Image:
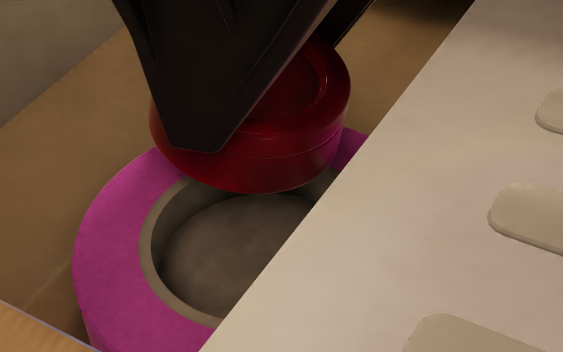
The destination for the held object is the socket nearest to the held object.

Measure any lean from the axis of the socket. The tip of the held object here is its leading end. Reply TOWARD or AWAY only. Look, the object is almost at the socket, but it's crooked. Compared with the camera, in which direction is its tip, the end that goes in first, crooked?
AWAY

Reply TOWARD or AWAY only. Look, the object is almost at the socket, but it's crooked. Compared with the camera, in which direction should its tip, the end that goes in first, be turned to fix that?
TOWARD

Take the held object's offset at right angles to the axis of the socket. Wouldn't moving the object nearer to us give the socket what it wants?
Yes

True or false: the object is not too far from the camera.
False

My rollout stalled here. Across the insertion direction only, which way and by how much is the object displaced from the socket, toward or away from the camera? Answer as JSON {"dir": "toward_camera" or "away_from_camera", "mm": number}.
{"dir": "away_from_camera", "mm": 31}

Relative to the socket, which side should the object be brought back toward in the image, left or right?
Right

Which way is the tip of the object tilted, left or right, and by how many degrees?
Left, 12 degrees

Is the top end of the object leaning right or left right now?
Right

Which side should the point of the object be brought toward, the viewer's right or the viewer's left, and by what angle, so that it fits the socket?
The viewer's right, 12°
